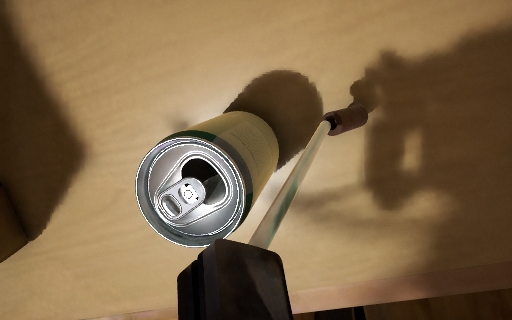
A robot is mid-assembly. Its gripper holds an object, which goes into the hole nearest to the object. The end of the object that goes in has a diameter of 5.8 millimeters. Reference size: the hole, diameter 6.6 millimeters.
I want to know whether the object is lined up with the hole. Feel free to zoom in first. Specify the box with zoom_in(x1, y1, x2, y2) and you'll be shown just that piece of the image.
zoom_in(250, 70, 350, 170)
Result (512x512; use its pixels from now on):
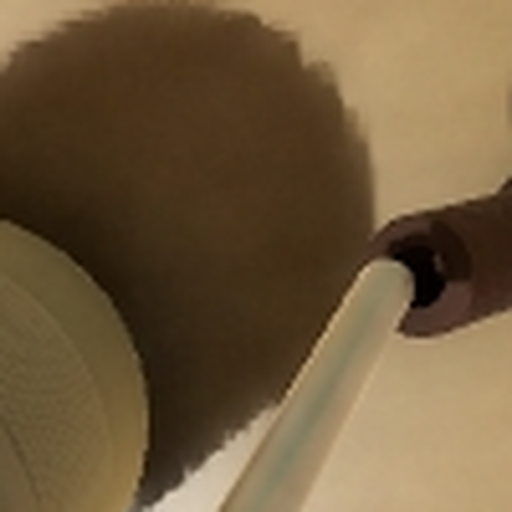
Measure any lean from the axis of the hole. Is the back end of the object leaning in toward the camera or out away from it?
toward
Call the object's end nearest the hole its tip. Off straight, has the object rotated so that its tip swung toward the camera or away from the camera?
Away from the camera
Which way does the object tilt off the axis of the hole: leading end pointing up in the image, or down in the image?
Up
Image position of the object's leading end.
(386, 286)
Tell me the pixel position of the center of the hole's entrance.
(416, 276)
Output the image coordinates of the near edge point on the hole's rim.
(445, 268)
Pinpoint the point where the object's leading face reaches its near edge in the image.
(413, 276)
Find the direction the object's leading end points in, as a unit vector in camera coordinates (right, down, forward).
[0.34, -0.41, 0.85]
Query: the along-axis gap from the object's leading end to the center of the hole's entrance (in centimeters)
0.64 cm
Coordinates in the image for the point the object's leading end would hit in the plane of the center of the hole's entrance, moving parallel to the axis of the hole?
(414, 277)
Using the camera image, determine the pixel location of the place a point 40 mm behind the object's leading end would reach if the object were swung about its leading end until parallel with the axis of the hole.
(171, 348)
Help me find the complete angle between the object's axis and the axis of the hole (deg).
20 deg
